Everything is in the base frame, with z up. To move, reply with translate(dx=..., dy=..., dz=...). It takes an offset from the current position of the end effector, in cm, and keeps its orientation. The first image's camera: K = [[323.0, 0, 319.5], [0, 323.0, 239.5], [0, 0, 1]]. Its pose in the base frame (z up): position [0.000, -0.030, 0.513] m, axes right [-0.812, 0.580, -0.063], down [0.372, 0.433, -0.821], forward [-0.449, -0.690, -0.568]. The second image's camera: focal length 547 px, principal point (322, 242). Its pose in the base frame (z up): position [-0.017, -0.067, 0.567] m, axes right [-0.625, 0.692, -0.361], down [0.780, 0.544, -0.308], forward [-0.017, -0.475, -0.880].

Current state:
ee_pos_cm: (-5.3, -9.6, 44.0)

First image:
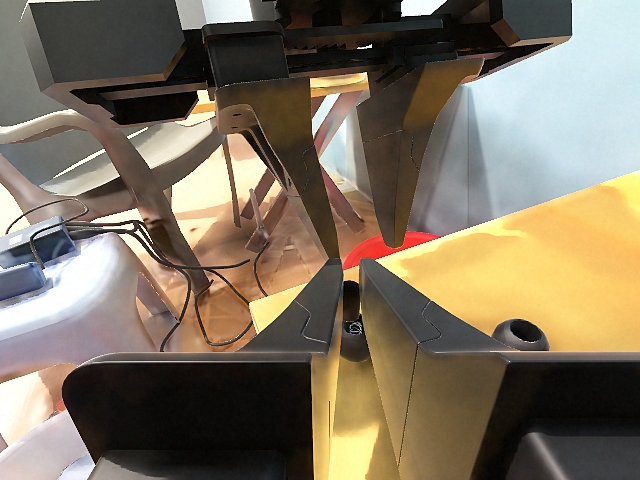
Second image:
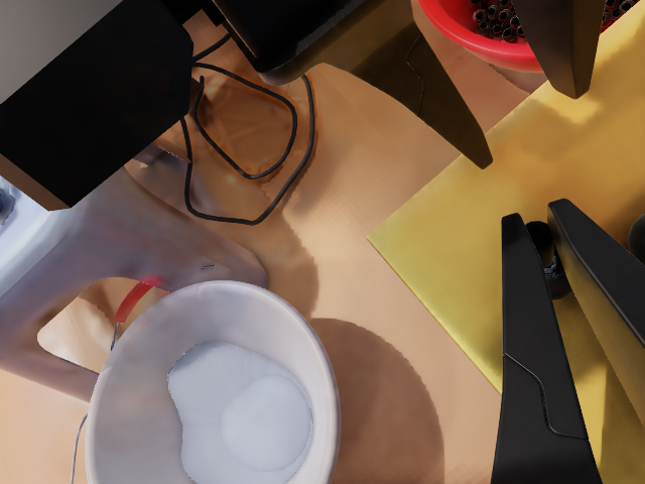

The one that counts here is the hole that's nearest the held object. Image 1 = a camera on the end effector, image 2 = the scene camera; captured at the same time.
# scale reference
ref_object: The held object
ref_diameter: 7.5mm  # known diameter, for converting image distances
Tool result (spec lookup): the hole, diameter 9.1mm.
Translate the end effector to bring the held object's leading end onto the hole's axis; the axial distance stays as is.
translate(dx=-0.2, dy=0.2, dz=0.0)
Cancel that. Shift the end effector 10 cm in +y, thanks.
translate(dx=0.0, dy=10.0, dz=0.0)
